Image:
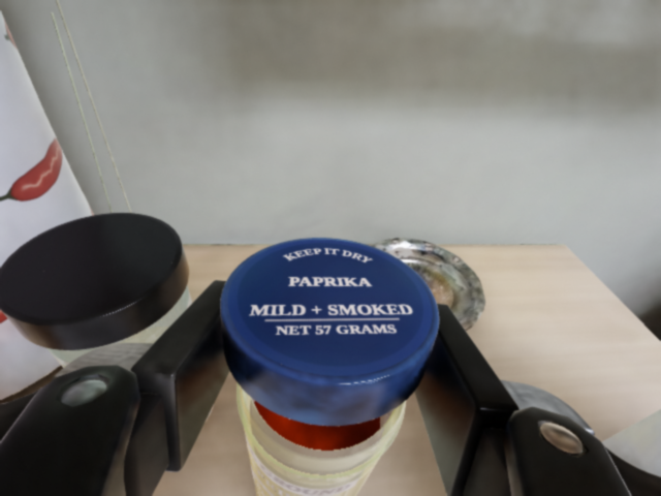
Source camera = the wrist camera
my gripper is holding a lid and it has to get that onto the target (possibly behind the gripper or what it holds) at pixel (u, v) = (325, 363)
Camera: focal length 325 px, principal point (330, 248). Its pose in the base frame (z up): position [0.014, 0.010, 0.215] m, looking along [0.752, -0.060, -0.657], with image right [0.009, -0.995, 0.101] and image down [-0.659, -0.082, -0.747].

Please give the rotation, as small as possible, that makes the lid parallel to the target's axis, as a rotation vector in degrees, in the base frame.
[1, -9, 0]
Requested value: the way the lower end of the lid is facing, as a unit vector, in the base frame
[-0.16, -0.02, -0.99]
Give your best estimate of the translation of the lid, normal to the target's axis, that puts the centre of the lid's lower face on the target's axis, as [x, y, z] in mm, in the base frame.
[-3.3, -0.8, 0.0]
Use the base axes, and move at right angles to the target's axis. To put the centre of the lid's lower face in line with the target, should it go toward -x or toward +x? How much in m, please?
0.0033 m -x
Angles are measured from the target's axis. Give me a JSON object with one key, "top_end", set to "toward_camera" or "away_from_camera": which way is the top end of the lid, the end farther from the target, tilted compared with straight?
{"top_end": "away_from_camera"}
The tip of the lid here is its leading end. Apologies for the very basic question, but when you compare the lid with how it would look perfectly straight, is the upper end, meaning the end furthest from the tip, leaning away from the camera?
Yes
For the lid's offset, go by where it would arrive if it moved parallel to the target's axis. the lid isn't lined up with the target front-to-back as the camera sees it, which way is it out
back, away from the camera
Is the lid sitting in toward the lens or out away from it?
out
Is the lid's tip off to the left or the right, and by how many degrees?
The right, 2°
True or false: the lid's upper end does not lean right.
true
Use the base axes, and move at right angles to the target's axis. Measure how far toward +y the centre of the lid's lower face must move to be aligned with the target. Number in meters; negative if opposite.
-0.0008
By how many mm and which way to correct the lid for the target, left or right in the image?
1.2 mm right
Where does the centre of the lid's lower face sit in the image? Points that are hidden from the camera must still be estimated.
(327, 328)
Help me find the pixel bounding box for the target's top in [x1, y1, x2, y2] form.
[238, 298, 408, 459]
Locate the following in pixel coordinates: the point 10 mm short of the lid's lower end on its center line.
(330, 298)
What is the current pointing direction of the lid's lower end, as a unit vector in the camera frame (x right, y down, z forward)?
[-0.08, 0.85, 0.53]
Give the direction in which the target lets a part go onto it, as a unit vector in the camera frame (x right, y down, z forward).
[-0.10, 0.75, 0.66]
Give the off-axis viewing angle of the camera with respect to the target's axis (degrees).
30
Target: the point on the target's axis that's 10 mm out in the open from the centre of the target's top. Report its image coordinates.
(329, 343)
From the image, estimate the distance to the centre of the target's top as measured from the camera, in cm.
9.4 cm
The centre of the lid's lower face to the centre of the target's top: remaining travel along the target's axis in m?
0.0116 m
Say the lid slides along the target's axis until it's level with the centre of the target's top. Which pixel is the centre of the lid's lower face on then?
(323, 352)
